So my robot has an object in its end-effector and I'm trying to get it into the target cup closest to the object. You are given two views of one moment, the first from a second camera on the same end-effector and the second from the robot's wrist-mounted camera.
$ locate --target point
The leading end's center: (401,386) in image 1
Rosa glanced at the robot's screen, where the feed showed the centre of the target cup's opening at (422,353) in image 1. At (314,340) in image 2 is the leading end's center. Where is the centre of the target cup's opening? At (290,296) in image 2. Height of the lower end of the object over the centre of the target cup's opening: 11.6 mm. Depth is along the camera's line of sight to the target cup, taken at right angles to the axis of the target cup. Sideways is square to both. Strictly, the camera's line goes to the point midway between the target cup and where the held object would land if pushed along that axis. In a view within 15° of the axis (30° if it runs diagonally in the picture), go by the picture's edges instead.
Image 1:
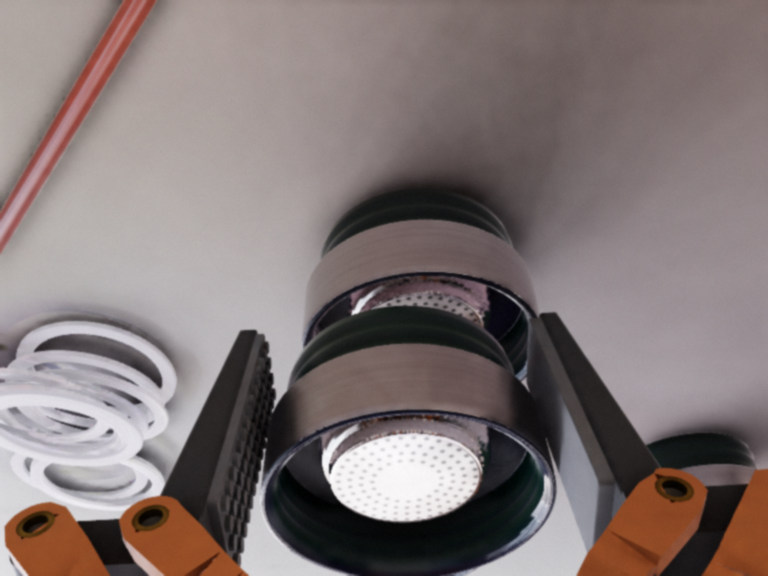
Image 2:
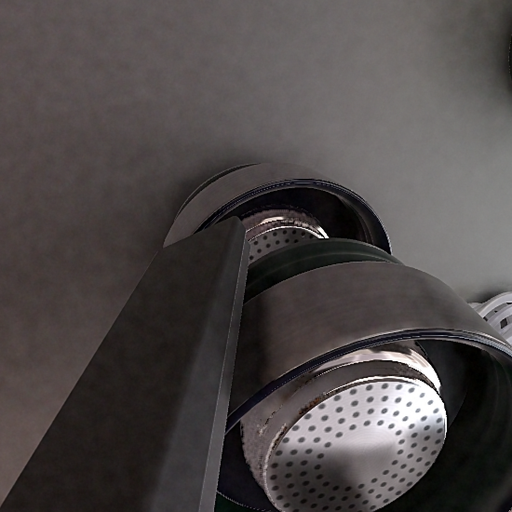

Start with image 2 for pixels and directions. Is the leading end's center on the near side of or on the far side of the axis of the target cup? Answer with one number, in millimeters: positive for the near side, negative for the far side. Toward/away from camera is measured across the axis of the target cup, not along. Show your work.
Image 2: leading end at (314,340), target cup at (290,296)
Image 1: leading end at (401,386), target cup at (422,353)
Let g be the gap along the axis, d the offset away from image 2's camera, and s the offset to the right in image 2
s ≈ -1.3 mm
In image 2 it looks 12.2 mm out along the axis: 0.63 g + 0.78 d + 0.01 s = 12.2
In image 1 it looks 8.5 mm out along the axis: 0.81 g - 0.02 d + 0.58 s = 8.5
Solving: g = 11.6 mm, d = 6.3 mm
Answer: -6.3

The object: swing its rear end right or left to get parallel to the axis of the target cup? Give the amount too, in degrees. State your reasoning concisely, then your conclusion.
Leading end at (314,340)
30 mm back along its center line: (360,455)
If it were straight, that would be at (381,442)
The difference has a component of 25.1 px left
At about 5.52 px/mm, that's 25.1 / 5.52 = 4.5 mm
Its rear end leans asin(4.5 / 30) = 9° that way, so its leading end points right
Answer: right, 9°
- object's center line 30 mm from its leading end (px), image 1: (407,480)
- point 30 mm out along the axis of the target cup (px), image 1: (428,449)
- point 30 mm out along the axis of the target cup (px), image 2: (343,373)
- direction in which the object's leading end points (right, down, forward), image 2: [-0.22, -0.32, 0.92]
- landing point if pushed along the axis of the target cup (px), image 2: (296,314)
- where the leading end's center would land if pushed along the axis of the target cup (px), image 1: (399,351)
